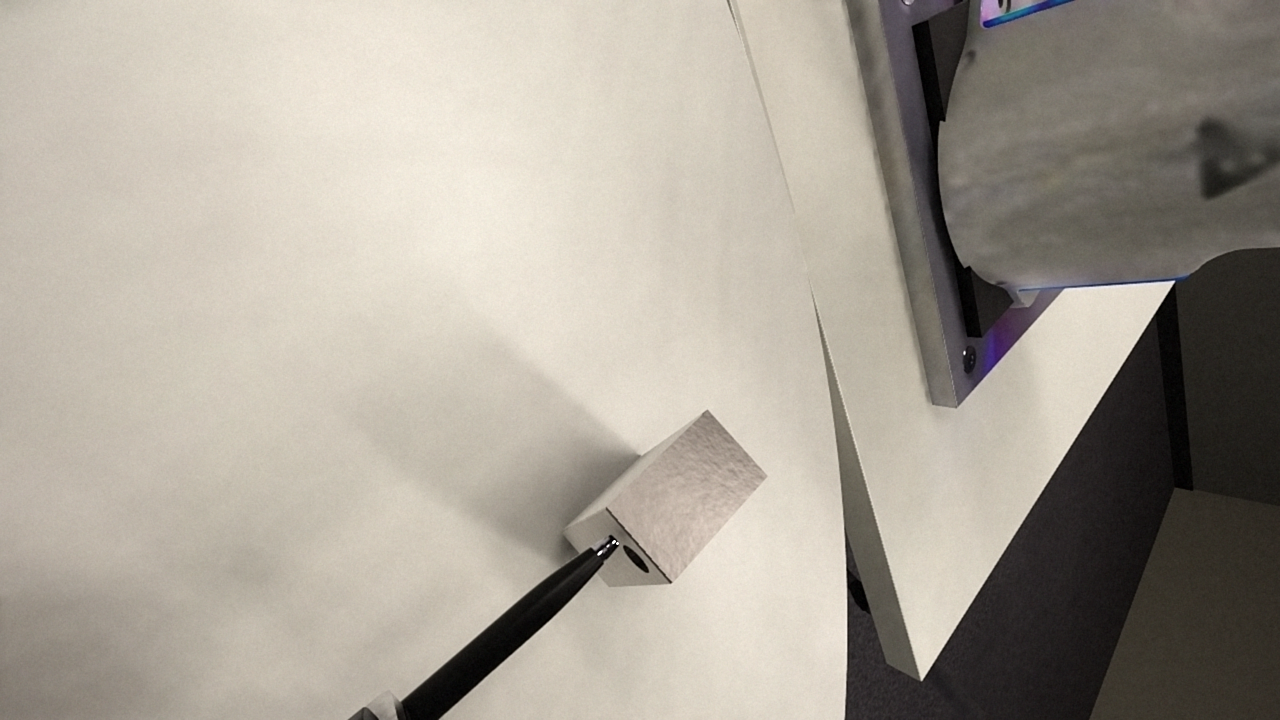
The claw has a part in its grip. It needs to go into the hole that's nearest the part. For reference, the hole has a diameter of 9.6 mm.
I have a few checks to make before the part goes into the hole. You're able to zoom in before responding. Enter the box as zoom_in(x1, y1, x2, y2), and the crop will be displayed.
zoom_in(500, 460, 680, 640)
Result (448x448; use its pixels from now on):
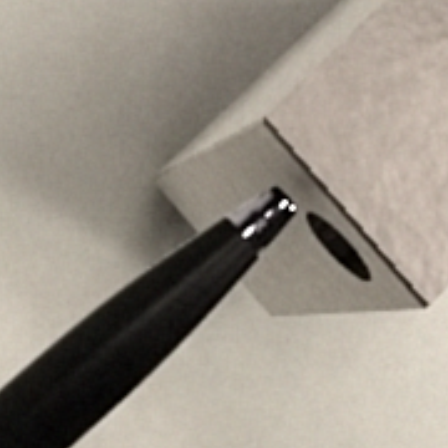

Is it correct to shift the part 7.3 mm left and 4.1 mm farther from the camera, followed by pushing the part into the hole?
No. That move goes the wrong way. Swing the part's rear end 4° right and 5° closer to the camera, pivoting on its leading end. Shift the part 7.3 mm right and 4.1 mm farther from the camera. Then guide it straight in.
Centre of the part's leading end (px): (286, 198)
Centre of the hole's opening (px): (338, 246)
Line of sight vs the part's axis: 81°
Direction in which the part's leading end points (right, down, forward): [0.75, -0.55, 0.37]
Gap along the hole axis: 1.5 mm
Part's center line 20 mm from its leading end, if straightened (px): (142, 343)
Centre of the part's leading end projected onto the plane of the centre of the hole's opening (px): (296, 188)
